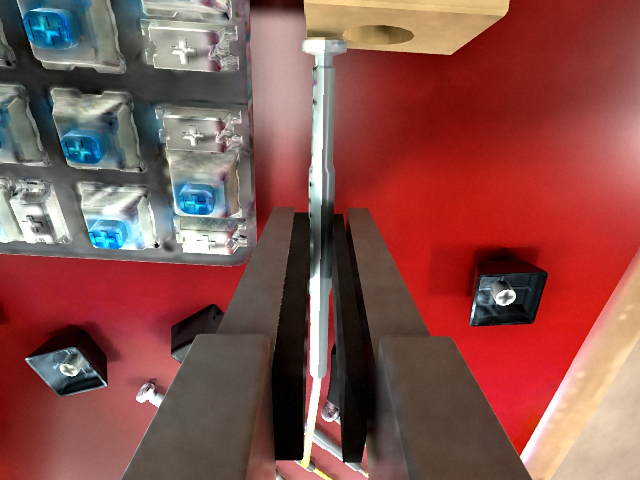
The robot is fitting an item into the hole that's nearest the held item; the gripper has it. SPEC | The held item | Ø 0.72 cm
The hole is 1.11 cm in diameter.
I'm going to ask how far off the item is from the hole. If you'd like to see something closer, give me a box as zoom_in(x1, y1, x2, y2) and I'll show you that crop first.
zoom_in(110, 0, 420, 310)
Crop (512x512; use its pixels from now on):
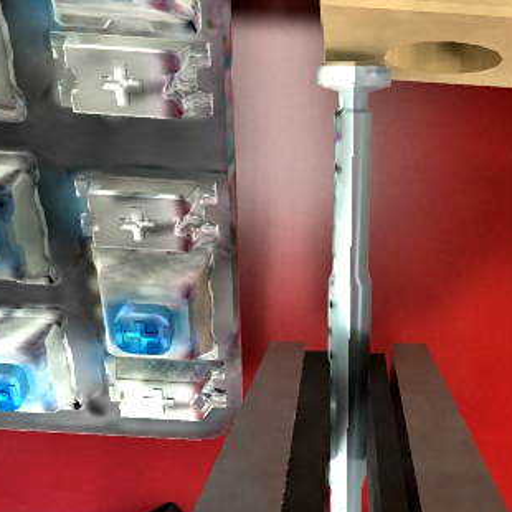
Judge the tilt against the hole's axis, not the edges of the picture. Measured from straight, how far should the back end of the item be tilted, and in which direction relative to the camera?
12°, toward the camera
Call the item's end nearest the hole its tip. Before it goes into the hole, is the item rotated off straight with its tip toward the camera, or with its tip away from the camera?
It's rotated with its tip toward the camera.
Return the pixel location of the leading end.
(354, 61)
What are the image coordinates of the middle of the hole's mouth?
(442, 59)
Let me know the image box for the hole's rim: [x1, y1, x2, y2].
[385, 41, 502, 73]
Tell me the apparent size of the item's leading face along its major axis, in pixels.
74 px
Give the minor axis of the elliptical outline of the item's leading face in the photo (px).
3 px
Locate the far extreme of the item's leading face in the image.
(356, 63)
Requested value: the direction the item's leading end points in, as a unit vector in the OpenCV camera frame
[0.03, -0.91, -0.40]
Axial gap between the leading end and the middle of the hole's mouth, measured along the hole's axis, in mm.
1 mm
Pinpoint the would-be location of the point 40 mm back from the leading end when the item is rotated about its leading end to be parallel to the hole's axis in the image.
(332, 466)
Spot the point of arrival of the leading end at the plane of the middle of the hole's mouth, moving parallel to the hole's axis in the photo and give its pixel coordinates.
(354, 54)
